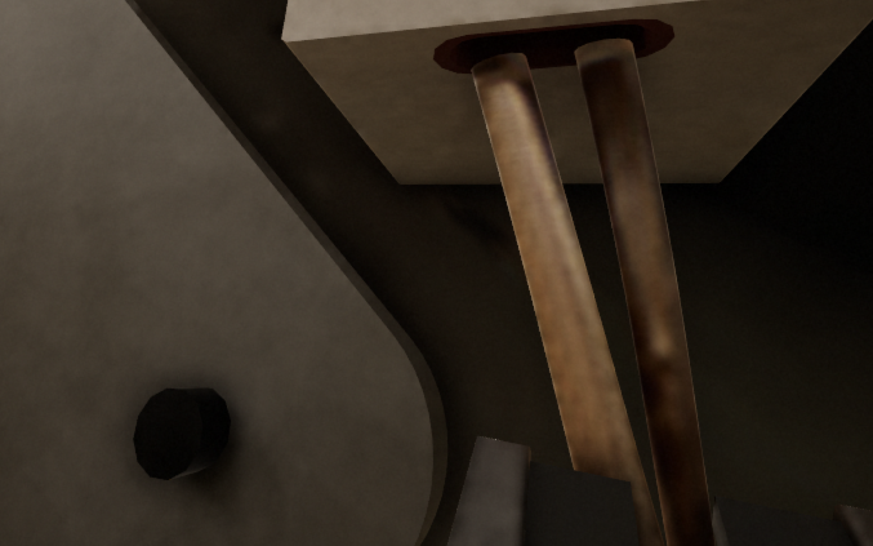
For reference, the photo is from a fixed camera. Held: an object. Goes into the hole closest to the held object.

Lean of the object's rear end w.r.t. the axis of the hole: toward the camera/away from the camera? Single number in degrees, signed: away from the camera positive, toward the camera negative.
-6
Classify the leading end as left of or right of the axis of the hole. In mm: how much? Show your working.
Leading end at [547, 52], hole at [545, 49]
Gap along the axis ≈ 0.6 mm
Pushed straight in, it lands at [547, 48]
Its miss has a component of 2.0 px right
Scale that way ≈ 7.3 px/mm
Offset = 2.0 / 7.3 = 0.3 mm
Answer: 0.3 mm right
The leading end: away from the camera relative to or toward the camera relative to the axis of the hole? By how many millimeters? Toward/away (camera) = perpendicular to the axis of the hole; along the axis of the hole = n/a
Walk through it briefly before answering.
Leading end at [547, 52], hole at [545, 49]
Gap along the axis ≈ 0.6 mm
Pushed straight in, it lands at [547, 48]
Its miss has a component of 0.6 px toward the camera
Scale that way ≈ 3.61 px/mm
Offset = 0.6 / 3.61 = 0.2 mm
Answer: 0.2 mm toward
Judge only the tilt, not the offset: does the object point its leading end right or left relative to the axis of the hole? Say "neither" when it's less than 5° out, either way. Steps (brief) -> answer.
Leading end at [547, 52]
50 mm back along its center line: [643, 453]
If it were straight, that would be at [563, 444]
The difference has a component of 78.1 px right
At about 10.62 px/mm, that's 78.1 / 10.62 = 7.4 mm
Its rear end leans asin(7.4 / 50) = 9° that way, so its leading end points left
Answer: left
